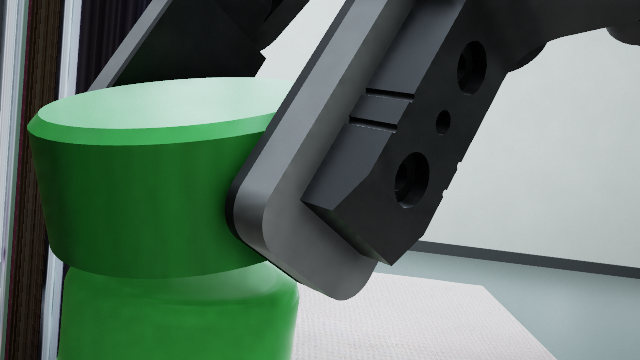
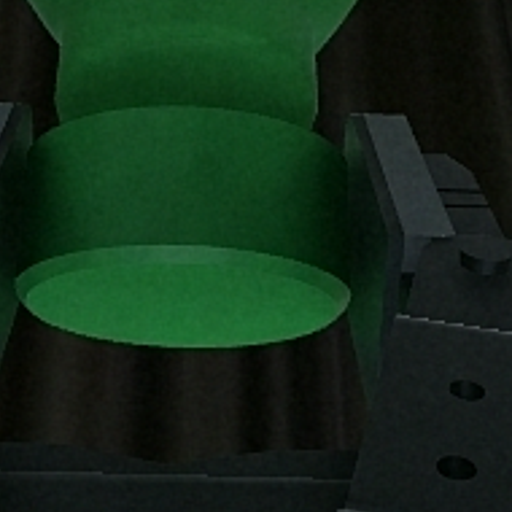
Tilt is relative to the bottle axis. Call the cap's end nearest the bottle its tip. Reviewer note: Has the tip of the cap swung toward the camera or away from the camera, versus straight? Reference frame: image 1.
The tip has swung 8° away from the camera.
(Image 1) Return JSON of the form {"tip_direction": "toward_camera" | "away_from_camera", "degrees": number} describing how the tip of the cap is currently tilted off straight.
{"tip_direction": "away_from_camera", "degrees": 8}
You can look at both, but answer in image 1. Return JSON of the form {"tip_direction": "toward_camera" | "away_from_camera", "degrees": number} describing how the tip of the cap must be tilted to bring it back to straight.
{"tip_direction": "toward_camera", "degrees": 8}
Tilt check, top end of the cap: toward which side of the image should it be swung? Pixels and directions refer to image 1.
Right
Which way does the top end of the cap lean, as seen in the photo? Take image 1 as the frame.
Left
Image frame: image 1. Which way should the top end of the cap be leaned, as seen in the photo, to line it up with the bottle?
Right
